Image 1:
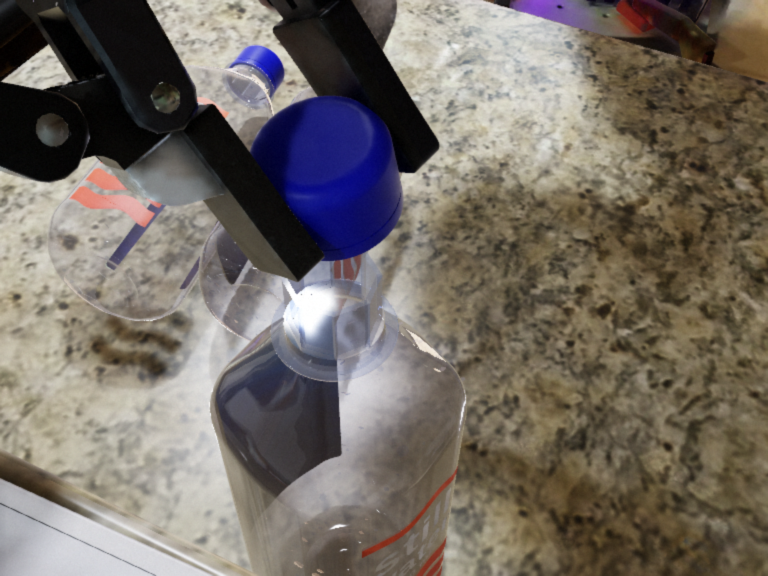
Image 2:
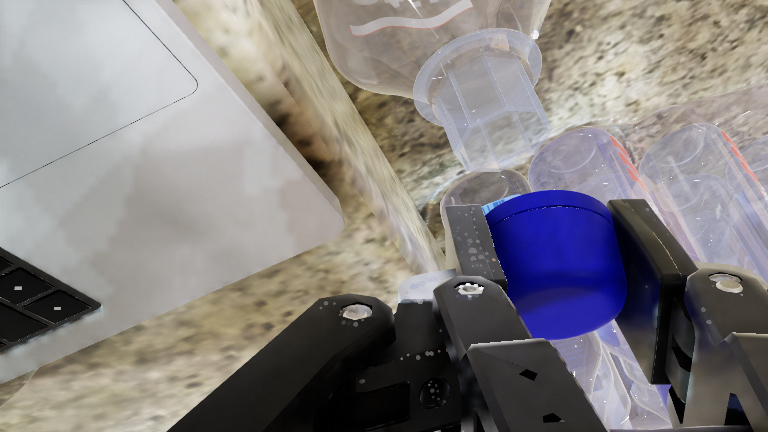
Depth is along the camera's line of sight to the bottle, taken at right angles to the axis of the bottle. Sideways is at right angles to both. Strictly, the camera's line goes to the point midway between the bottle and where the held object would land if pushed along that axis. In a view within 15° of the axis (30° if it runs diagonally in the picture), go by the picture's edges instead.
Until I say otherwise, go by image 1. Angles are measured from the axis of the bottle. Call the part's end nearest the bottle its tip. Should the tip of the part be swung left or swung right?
It should be swung left.
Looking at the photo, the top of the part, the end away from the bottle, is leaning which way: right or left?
left
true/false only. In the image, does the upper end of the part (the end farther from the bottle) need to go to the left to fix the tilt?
false
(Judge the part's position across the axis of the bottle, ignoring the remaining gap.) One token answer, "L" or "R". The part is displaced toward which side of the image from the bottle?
R
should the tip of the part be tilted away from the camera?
no
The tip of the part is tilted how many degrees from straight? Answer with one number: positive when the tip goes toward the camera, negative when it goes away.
-8°
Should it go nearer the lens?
No
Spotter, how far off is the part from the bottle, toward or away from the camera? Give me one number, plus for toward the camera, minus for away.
+0.9 mm
